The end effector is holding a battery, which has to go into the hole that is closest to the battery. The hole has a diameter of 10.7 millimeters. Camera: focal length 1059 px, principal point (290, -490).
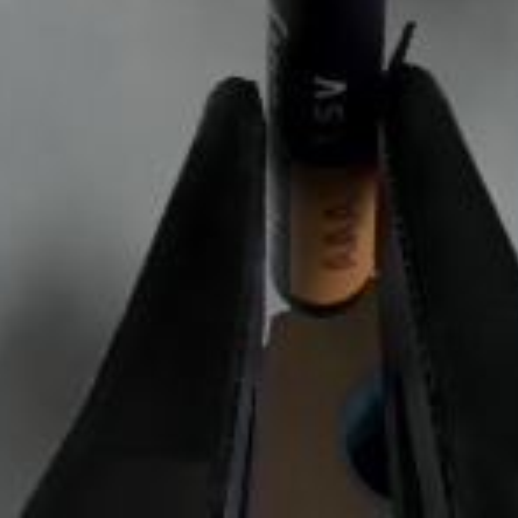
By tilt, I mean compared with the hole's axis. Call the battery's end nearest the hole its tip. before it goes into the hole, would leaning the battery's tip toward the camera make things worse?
yes

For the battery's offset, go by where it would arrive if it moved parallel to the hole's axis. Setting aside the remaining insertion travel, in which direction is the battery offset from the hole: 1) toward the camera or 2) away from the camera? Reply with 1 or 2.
2

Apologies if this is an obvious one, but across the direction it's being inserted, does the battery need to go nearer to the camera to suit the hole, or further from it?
nearer

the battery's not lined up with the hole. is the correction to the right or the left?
to the right

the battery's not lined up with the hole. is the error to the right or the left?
to the left
